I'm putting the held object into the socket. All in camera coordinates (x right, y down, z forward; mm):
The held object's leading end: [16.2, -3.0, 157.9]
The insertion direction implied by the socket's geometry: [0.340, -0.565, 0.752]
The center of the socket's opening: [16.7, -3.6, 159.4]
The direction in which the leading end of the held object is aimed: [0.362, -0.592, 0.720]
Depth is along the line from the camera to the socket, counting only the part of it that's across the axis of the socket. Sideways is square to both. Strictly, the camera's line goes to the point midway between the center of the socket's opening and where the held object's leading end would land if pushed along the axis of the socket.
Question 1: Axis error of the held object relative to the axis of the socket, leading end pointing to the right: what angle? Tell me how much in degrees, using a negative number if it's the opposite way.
1
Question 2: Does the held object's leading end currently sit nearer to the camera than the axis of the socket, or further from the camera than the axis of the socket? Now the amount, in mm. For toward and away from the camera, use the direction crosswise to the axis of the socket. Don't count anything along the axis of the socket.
Nearer, 0.4 mm
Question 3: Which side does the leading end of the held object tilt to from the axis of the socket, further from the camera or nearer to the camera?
Nearer
